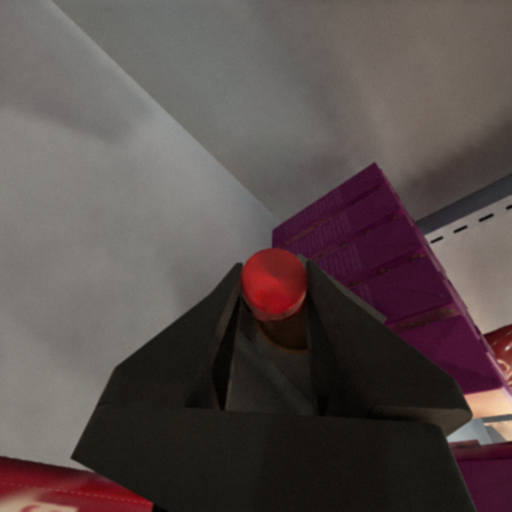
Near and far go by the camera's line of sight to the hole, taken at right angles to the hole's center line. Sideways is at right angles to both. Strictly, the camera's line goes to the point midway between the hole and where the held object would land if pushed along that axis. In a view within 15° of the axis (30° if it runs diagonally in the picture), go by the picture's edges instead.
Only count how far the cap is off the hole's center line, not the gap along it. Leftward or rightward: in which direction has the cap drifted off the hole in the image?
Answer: Leftward

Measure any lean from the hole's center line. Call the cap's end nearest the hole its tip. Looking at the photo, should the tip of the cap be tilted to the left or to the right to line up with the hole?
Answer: To the left.

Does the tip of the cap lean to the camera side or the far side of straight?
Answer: It leans to the far side, by 27°.
